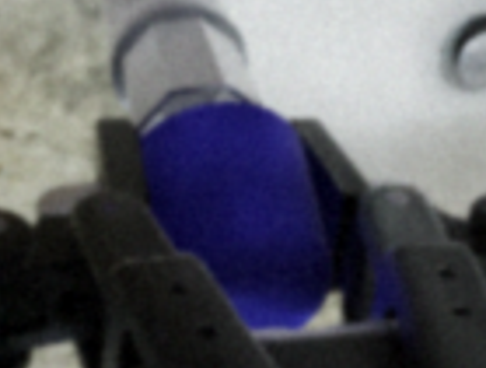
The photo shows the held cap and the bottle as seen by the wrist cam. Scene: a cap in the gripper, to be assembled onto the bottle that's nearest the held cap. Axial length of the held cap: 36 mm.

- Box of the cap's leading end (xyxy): [127, 101, 302, 222]
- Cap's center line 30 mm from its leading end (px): (235, 289)
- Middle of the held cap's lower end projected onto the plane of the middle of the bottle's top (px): (204, 133)
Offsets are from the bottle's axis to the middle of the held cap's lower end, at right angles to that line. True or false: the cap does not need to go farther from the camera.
False
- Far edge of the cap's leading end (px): (232, 218)
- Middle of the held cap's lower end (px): (215, 167)
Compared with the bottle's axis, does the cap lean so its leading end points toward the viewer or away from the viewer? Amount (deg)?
Toward, 11°
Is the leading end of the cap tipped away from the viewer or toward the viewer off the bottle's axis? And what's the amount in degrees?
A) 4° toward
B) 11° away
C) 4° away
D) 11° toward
D
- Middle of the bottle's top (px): (201, 143)
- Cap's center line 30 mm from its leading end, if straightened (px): (246, 265)
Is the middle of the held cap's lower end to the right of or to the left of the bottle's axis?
Right
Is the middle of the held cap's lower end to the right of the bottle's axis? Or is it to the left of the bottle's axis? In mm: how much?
Right, 1.2 mm
